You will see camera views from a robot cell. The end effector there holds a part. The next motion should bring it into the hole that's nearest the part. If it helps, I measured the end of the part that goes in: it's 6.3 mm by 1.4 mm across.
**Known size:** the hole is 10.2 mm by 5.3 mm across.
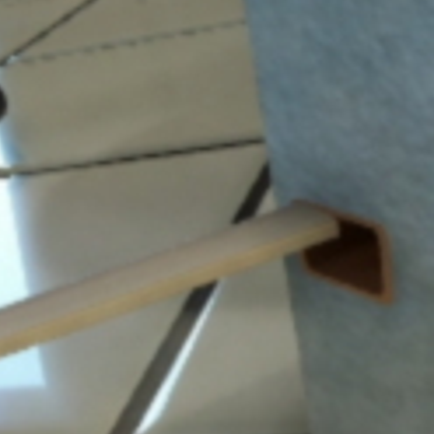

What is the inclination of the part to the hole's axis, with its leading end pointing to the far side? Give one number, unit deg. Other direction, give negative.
-9

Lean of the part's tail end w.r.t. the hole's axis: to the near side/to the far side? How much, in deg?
Far side, 9°

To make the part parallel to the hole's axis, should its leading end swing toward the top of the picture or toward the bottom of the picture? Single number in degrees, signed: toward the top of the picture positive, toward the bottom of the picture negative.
+4

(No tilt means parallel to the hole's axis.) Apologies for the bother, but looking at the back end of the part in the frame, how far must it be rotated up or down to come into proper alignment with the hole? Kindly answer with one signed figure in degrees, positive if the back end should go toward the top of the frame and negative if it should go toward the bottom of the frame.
-4°
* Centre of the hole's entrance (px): x=340, y=250
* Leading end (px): x=319, y=217
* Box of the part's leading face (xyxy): [300, 198, 339, 237]
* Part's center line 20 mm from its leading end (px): x=78, y=304
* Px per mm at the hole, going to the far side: 7.0
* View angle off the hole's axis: 58°
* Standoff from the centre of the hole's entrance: 0.5 mm
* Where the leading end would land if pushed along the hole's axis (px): x=324, y=215
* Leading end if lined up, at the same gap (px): x=335, y=253
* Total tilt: 10°
